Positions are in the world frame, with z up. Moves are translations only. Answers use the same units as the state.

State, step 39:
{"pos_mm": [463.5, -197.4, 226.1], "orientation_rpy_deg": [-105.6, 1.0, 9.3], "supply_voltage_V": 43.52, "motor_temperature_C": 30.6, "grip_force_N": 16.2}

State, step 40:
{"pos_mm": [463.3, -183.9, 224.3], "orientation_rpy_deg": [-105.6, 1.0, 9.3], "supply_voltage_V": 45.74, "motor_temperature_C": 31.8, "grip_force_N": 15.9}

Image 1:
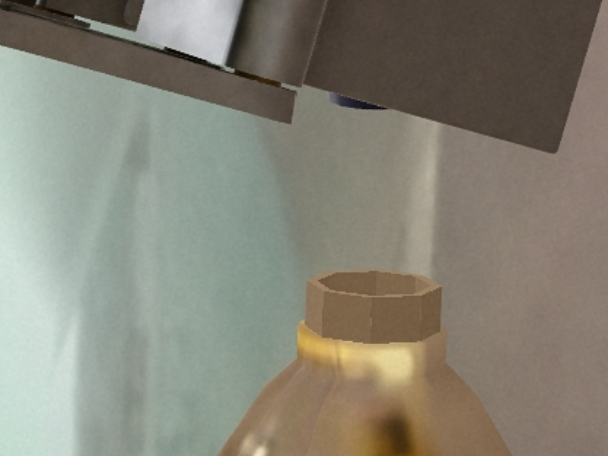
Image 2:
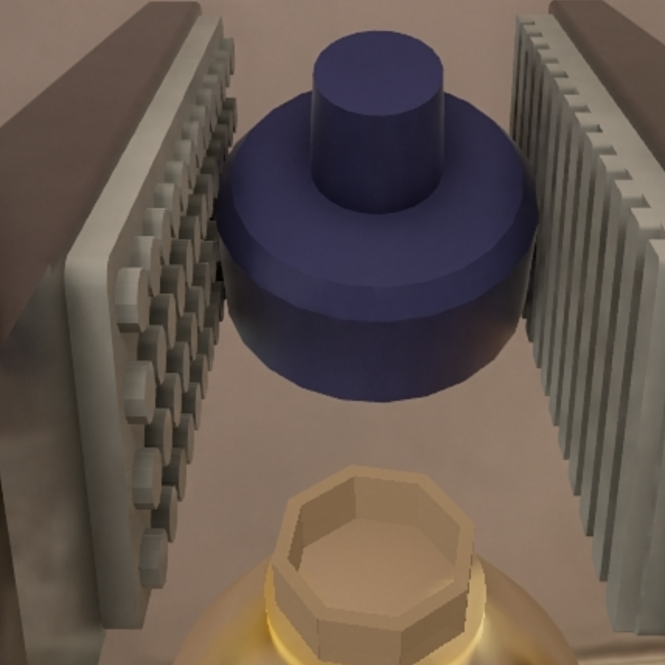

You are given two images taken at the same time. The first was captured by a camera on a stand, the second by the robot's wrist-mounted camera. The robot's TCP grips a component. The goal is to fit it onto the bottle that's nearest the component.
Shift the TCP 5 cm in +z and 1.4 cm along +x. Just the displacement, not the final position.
[14.0, 0.0, 50.0]
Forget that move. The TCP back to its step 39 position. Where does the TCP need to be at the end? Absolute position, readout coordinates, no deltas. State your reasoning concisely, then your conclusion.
Now at [463.3, -183.9, 224.3]
Move by [0.2, -13.5, 1.8]
x: 463.3 + 0.2 = 463.5
y: -183.9 - 13.5 = -197.4
z: 224.3 + 1.8 = 226.1
Final answer: [463.5, -197.4, 226.1]
